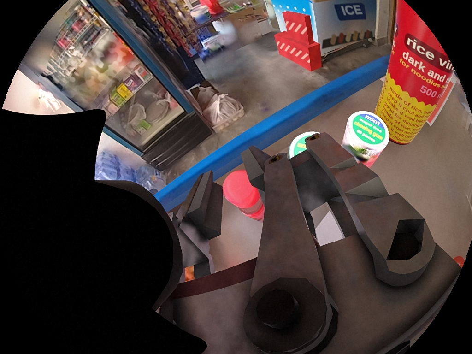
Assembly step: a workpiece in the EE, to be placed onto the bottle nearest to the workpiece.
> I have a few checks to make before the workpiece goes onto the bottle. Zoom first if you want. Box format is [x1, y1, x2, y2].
[210, 130, 310, 230]
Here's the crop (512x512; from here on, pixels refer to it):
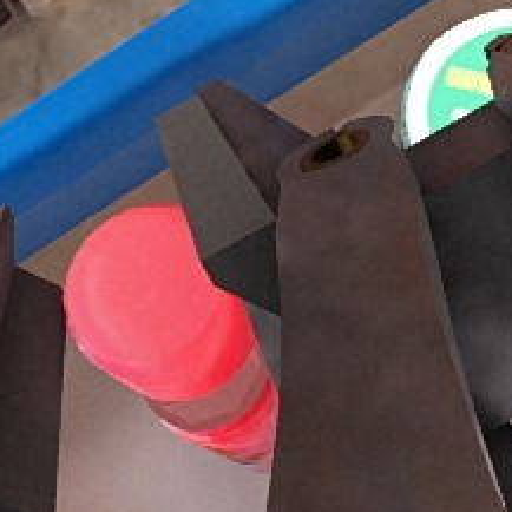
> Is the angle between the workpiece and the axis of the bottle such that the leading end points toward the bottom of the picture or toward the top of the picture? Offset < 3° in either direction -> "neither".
neither
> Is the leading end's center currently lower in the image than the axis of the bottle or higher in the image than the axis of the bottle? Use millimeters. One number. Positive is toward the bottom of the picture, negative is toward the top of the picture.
-2.7
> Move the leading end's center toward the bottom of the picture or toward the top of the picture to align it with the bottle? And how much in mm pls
2.7 mm down
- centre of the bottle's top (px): (171, 340)
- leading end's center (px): (178, 319)
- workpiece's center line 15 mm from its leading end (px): (151, 291)
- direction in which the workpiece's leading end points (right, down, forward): [0.33, 0.37, 0.87]
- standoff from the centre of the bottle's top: 3.1 mm
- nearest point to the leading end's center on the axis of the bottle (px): (165, 335)
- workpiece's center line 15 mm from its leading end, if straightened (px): (148, 292)
